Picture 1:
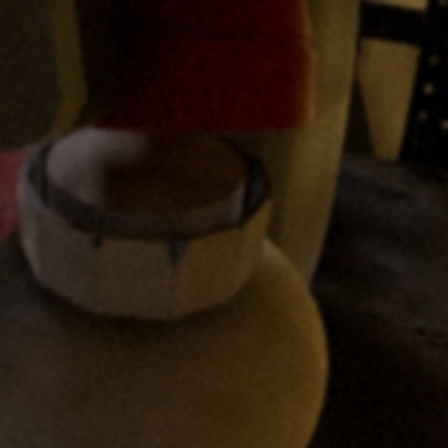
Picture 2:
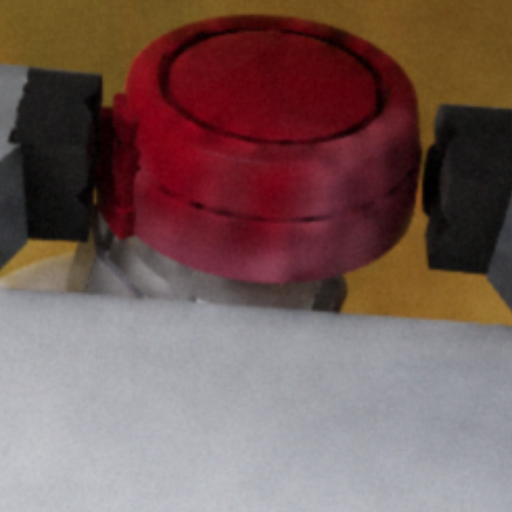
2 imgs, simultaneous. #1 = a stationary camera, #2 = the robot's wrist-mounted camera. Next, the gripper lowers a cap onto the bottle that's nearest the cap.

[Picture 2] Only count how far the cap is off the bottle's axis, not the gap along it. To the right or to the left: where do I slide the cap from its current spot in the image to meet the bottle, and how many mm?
To the left, 1 mm
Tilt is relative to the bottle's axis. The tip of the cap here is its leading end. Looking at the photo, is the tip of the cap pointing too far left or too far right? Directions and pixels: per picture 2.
It's pointing too far right.
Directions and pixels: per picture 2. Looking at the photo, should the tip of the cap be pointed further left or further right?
It should be pointed further left.
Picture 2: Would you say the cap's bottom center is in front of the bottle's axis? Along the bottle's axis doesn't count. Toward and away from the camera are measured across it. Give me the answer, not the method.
no
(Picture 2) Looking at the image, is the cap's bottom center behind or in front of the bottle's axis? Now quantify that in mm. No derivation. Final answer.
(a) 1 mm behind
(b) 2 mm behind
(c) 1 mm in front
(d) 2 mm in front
b
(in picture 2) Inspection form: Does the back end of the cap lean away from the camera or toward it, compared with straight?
The back end leans 6.9° toward the camera.
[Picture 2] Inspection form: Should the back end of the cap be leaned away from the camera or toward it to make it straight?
The back end should be leaned 6.9° away from the camera.
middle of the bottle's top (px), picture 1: [146, 159]
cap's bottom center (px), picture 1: [156, 110]
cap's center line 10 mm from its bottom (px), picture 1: [159, 41]
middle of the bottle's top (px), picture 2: [224, 243]
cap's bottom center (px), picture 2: [255, 189]
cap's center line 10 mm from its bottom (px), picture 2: [261, 131]
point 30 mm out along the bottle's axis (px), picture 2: [293, 68]
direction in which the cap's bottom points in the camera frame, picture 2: [-0.08, 0.81, 0.58]
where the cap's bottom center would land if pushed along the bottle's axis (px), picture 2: [235, 239]
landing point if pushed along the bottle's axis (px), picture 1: [153, 166]
